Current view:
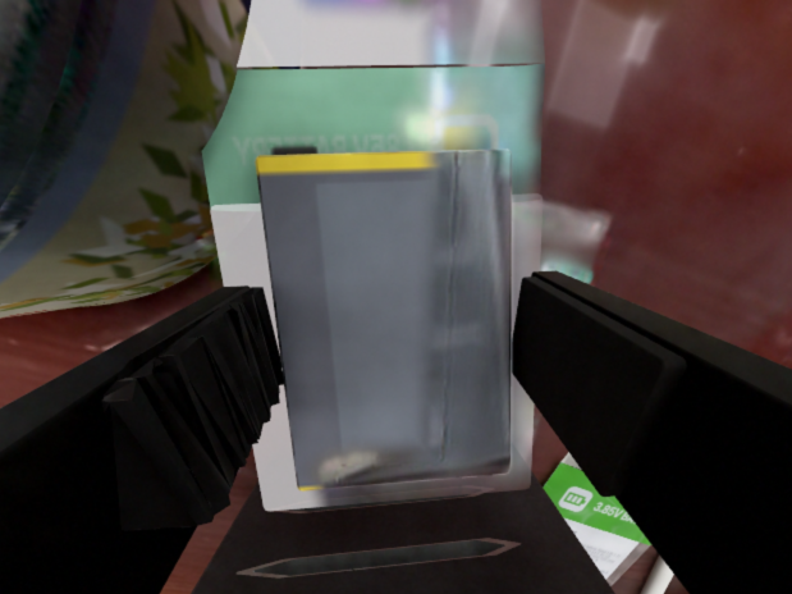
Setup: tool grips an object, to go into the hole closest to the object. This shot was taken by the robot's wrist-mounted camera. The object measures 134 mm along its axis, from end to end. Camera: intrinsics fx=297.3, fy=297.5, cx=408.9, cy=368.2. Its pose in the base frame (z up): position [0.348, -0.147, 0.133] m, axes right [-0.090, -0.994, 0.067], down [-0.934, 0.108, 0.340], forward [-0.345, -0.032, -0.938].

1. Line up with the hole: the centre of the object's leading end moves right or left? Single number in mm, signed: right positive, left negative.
-8.3
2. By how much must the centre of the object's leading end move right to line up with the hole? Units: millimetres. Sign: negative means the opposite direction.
-8.3
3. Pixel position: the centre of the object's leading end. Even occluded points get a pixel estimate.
(402, 501)
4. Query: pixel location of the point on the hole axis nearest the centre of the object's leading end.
(375, 503)
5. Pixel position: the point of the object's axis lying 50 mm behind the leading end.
(388, 339)
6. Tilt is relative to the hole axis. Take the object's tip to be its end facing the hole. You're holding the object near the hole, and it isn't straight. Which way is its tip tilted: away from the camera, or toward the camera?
toward
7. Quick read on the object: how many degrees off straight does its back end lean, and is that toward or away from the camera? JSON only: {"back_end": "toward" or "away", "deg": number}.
{"back_end": "away", "deg": 11}
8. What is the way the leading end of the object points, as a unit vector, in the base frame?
[-0.98, 0.03, 0.19]
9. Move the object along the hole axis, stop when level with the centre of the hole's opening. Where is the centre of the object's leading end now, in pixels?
(406, 555)
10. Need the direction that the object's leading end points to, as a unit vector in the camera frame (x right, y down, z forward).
[0.07, 0.98, 0.16]
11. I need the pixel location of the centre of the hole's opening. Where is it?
(381, 557)
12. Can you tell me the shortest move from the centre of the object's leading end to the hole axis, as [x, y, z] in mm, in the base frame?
[0.3, 8.3, -0.3]
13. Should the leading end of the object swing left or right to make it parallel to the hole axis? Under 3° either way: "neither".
neither
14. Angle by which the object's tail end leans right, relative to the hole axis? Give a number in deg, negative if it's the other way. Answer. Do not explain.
1
